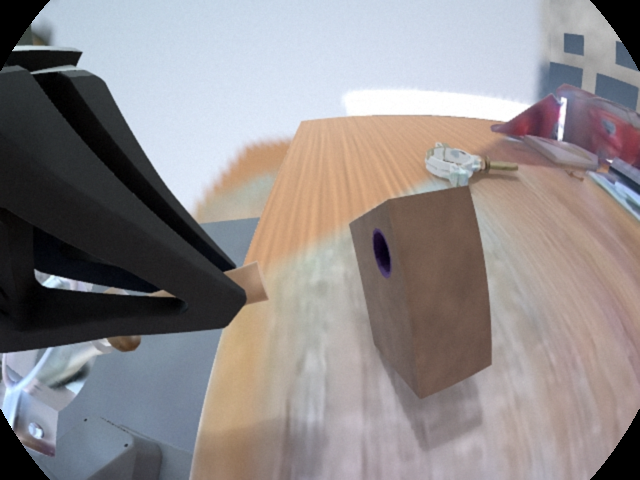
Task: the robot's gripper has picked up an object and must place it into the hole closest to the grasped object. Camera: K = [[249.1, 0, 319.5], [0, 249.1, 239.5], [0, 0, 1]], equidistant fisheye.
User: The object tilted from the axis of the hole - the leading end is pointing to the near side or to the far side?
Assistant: Far side
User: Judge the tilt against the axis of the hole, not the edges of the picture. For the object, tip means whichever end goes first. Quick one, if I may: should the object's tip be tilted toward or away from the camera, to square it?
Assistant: Toward
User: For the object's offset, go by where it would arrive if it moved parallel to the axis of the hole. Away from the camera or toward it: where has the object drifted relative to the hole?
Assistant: Toward it
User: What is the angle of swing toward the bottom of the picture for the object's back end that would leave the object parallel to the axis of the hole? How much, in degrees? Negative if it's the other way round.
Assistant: -5
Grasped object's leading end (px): (263, 280)
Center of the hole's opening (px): (381, 253)
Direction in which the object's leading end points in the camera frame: [0.94, -0.29, 0.17]
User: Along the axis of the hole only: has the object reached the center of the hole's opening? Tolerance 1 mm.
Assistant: No
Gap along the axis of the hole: 37.5 mm
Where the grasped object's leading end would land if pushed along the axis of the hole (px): (387, 252)
